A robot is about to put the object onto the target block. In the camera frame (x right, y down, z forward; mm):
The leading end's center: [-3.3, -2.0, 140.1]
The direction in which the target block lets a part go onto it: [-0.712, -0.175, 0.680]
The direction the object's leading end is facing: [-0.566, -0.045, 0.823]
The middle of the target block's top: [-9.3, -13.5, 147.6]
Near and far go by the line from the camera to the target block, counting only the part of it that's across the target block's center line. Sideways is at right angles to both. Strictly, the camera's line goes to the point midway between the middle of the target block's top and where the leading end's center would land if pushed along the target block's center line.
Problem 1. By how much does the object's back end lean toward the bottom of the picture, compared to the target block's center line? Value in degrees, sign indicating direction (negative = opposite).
-6
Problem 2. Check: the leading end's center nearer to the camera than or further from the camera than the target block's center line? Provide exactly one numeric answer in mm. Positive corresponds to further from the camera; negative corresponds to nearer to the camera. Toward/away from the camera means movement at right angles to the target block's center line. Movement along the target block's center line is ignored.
-0.3
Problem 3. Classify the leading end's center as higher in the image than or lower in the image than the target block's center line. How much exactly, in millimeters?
9.8 mm lower
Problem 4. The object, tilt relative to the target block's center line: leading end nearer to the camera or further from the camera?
Further
